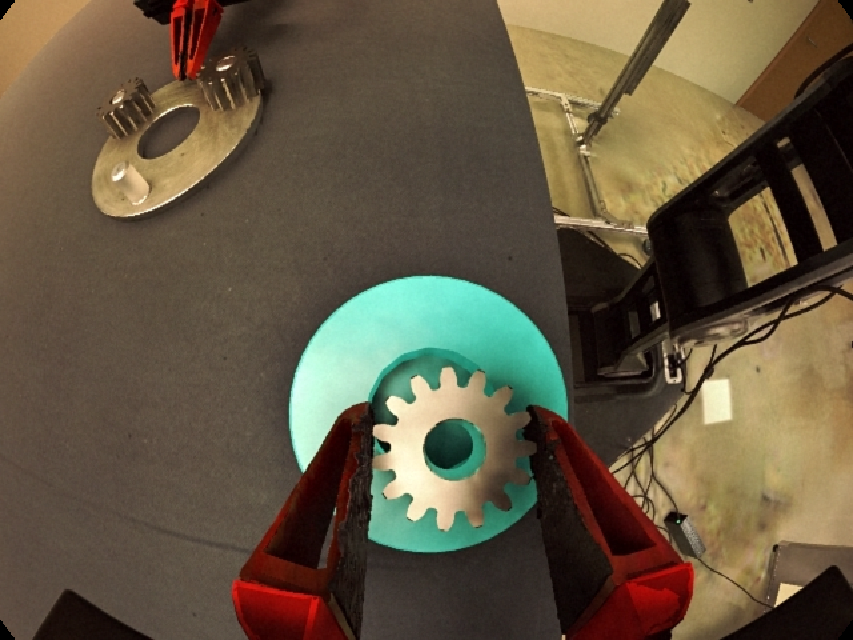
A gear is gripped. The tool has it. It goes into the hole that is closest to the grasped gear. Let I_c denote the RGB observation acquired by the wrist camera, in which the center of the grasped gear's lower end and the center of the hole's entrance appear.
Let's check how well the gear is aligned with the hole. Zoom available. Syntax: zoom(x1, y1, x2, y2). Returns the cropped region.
zoom(280, 290, 600, 610)
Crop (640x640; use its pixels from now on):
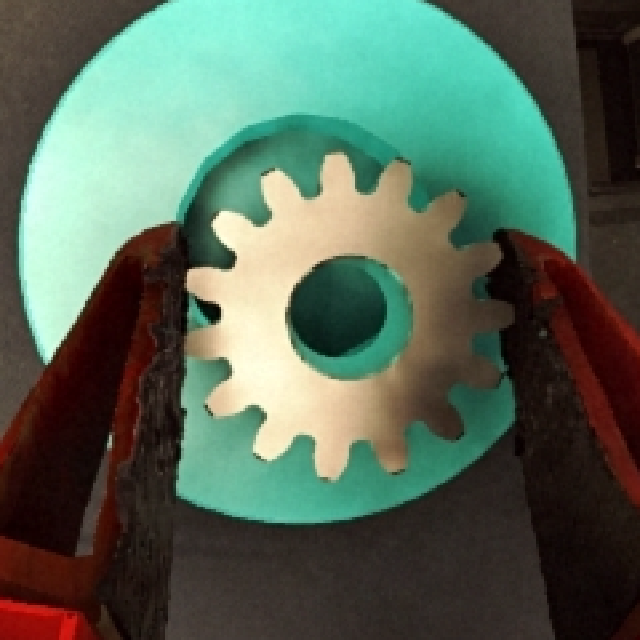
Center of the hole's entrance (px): (307, 243)
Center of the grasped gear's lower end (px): (338, 310)
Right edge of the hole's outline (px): (437, 241)
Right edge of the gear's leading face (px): (470, 305)
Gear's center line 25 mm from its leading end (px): (349, 317)
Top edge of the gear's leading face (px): (337, 178)
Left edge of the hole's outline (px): (173, 241)
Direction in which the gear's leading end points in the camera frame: [0.00, 0.31, 0.95]
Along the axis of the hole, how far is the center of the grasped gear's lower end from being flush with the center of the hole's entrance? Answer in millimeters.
Hard to tell when looking along the axis: probably 2 to 15 mm. A side view would settle it.
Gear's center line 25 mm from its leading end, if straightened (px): (366, 322)
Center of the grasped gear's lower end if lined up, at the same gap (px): (310, 242)
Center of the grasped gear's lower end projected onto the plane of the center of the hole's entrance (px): (333, 308)
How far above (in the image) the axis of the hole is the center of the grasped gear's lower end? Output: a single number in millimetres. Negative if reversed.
-10.9
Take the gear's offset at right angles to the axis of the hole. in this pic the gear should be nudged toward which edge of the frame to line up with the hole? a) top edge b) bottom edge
a
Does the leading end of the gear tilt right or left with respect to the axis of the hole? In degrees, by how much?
Right, 5°
